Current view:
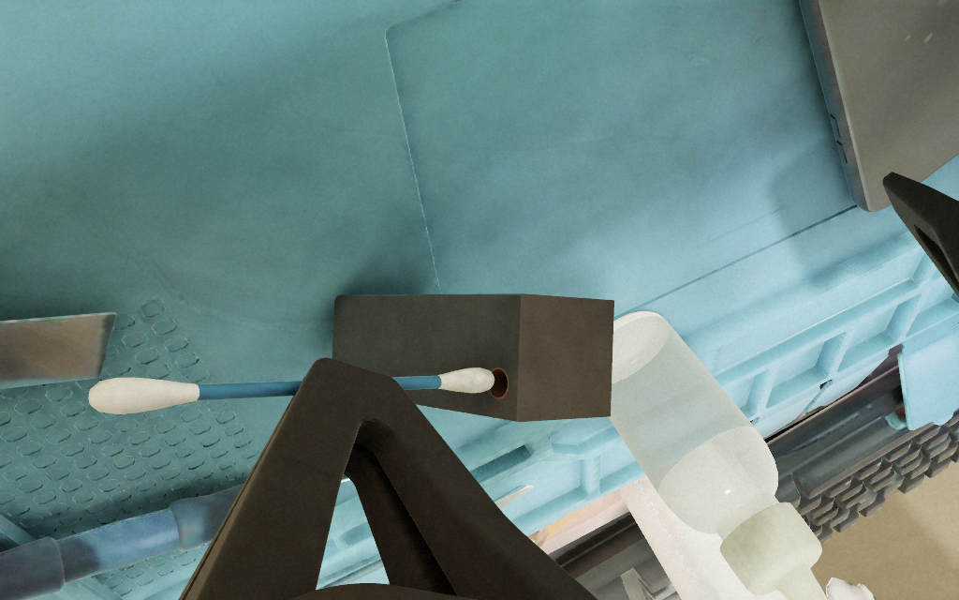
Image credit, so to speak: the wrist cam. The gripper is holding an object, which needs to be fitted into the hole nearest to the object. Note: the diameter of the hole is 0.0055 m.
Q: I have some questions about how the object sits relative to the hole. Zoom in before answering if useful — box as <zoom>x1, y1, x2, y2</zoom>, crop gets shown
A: <zoom>340, 300, 510, 470</zoom>
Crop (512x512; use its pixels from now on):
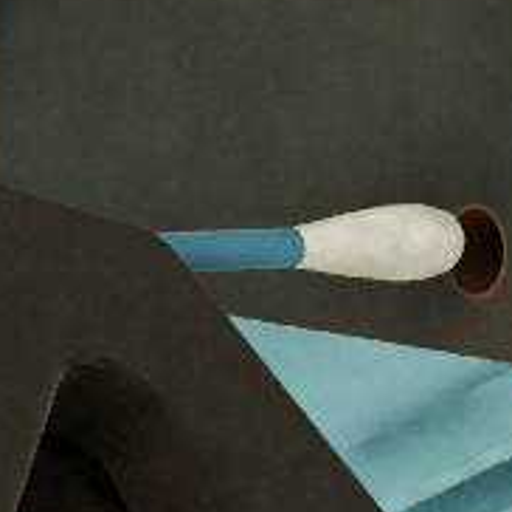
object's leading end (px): [454, 240]
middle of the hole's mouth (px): [475, 251]
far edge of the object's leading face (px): [431, 240]
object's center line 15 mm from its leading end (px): [286, 247]
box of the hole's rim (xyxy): [447, 208, 503, 294]
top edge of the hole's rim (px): [474, 208]
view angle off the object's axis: 42 degrees
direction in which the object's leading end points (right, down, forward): [0.68, 0.04, 0.73]
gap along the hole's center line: 1.7 mm
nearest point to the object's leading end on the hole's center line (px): [454, 251]
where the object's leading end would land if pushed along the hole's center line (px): [475, 240]
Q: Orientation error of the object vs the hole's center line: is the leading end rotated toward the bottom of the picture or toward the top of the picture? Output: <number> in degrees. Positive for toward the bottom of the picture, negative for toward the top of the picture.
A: -1
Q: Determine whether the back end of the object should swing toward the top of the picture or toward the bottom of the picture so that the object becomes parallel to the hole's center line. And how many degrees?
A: up, 1 degree
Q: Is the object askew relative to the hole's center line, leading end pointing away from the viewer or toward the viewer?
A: away
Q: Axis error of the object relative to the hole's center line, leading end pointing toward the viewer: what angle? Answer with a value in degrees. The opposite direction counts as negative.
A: -7
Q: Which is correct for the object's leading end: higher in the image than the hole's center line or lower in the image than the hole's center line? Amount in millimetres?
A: higher, 0.7 mm
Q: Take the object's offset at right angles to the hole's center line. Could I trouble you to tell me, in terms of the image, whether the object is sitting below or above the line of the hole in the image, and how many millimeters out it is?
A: Above, 0.7 mm
